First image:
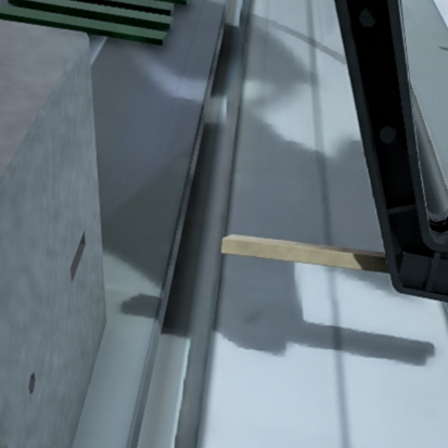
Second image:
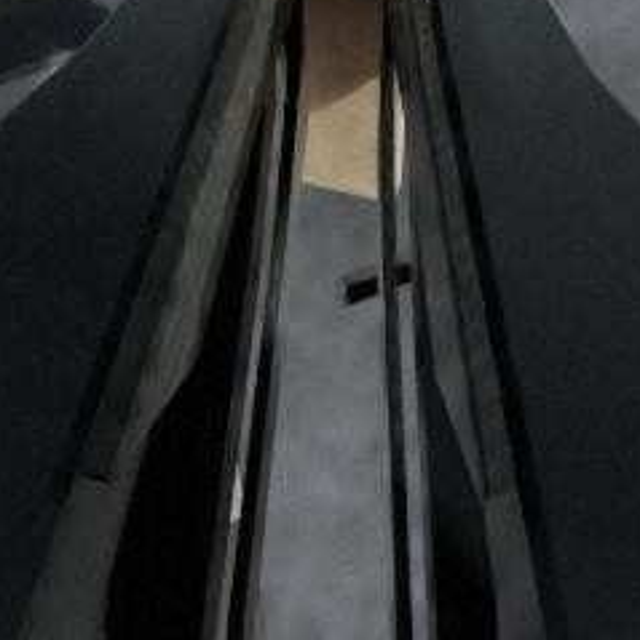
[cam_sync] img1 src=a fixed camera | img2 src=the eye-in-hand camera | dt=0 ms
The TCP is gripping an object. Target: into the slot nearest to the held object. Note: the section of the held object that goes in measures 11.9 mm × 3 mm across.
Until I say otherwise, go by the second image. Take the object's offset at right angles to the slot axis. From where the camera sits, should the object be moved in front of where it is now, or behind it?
behind
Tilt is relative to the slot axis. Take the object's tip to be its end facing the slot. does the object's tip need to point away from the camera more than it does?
no
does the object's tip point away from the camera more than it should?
yes
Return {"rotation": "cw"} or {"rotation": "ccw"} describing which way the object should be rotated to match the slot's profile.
{"rotation": "ccw"}
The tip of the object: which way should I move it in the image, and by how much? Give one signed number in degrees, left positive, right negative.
-10°
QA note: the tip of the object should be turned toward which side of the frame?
Right
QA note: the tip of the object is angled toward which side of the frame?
Left
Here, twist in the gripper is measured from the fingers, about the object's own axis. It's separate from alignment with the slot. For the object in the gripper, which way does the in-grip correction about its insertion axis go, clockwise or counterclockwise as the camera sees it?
counterclockwise
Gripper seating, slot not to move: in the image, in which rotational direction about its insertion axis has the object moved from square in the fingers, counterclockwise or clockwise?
Clockwise
